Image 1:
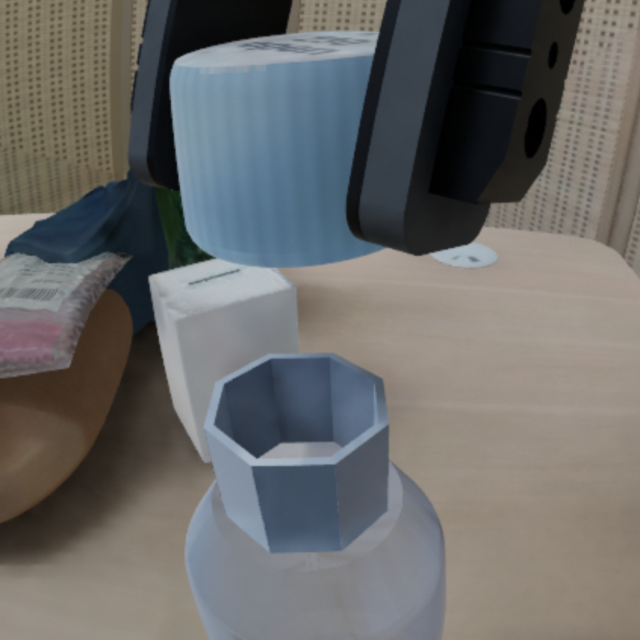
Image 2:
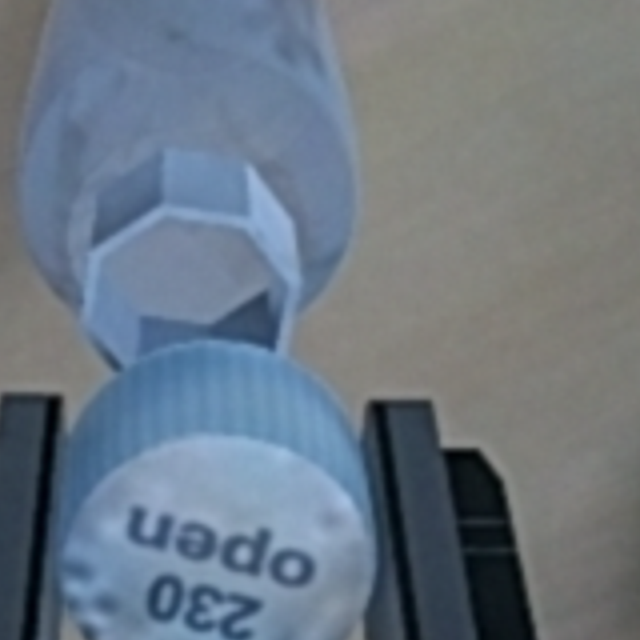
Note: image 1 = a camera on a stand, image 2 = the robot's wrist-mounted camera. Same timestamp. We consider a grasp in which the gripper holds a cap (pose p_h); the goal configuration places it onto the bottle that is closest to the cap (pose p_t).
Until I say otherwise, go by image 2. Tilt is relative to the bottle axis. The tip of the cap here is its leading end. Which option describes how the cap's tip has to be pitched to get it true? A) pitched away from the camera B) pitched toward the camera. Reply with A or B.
B

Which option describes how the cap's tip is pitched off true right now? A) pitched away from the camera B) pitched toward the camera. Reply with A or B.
A

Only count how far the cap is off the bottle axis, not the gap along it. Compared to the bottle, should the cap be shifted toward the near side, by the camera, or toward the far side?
Toward the near side, 7.7 mm.

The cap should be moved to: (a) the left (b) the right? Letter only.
a

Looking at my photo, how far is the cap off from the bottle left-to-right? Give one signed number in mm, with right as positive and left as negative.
+2.4 mm

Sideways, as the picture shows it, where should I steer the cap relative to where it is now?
Further left
